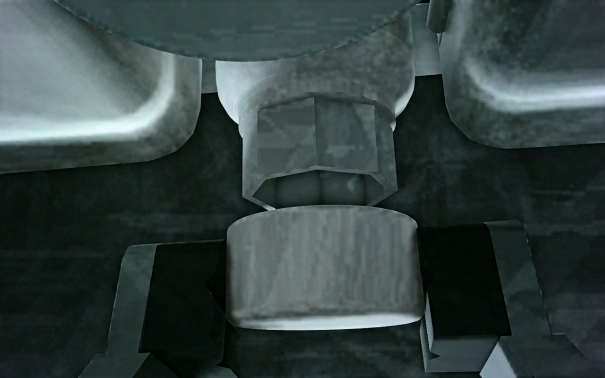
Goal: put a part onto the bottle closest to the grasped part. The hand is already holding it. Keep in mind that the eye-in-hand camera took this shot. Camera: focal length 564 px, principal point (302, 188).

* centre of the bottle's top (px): (319, 193)
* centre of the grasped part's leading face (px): (321, 230)
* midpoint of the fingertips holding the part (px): (322, 242)
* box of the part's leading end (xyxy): [227, 203, 417, 249]
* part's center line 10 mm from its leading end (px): (324, 294)
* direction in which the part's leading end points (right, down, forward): [-0.02, -0.95, 0.30]
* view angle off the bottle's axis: 72°
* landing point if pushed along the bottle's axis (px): (320, 197)
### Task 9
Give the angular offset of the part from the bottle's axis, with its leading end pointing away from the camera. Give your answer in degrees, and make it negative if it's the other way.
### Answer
-1
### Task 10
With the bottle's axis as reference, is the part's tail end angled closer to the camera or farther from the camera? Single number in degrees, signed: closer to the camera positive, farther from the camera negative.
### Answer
-1
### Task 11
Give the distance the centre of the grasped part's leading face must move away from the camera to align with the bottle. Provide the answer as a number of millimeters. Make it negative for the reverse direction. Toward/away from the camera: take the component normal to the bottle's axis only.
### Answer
-2
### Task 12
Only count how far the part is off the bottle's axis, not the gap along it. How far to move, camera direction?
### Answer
2 mm toward the camera.
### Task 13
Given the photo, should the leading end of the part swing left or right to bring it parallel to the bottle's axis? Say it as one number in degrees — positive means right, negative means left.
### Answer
0
